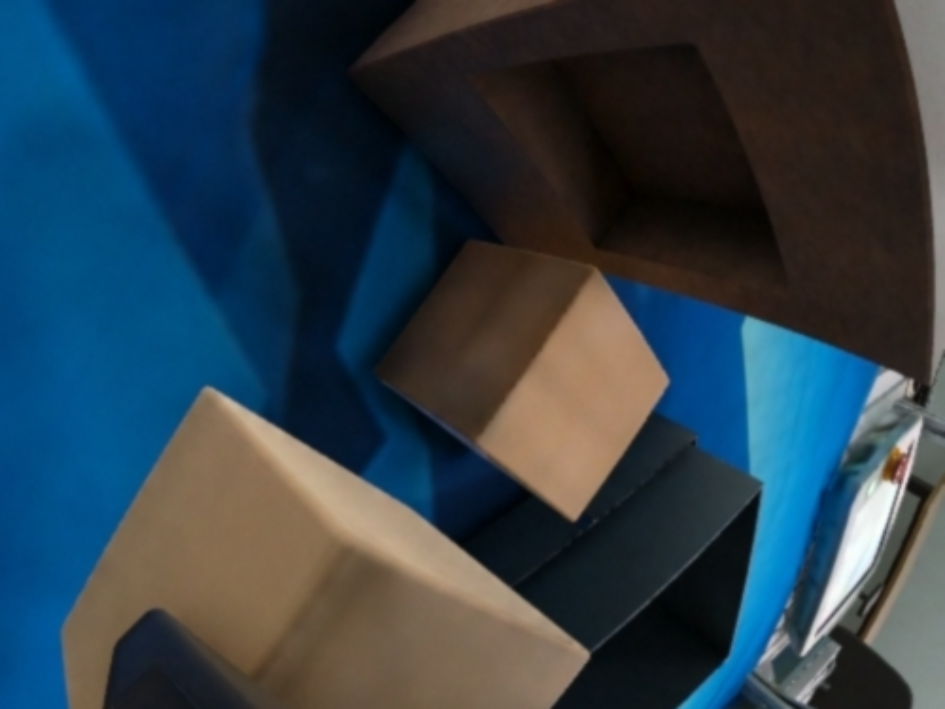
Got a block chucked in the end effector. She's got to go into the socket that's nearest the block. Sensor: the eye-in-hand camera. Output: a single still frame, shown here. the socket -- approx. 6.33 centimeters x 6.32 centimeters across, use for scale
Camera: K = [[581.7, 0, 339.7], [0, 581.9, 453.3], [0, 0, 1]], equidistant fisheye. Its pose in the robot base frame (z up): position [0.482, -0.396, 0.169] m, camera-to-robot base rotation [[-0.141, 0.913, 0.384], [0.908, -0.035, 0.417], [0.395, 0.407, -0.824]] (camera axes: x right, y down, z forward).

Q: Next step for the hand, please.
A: Tilt the block's tail end 4° to the left and 2° away from the viewer, pivoting on its leading end. Move the block 2.2 mm to the left and 16.8 mm away from the viewer. Then guide it straight in.
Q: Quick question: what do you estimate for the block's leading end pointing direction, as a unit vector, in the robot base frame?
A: [-0.85, 0.51, -0.07]
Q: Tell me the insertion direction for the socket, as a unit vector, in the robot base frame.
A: [-0.84, 0.54, 0.00]
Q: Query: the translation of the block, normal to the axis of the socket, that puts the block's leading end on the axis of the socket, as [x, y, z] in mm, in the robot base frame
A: [5.1, 8.0, -14.1]
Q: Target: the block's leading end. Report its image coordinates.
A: [394, 517]
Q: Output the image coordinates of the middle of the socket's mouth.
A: [633, 174]
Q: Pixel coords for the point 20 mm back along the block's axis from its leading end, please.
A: [327, 611]
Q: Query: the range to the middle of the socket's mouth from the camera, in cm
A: 13.6 cm
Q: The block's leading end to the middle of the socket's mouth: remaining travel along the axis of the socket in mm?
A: 87.6 mm
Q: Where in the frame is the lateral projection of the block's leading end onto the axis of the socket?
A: [391, 500]
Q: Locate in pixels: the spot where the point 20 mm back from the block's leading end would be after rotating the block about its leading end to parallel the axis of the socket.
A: [322, 606]
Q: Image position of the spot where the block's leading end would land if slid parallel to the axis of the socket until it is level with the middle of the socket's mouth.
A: [667, 143]
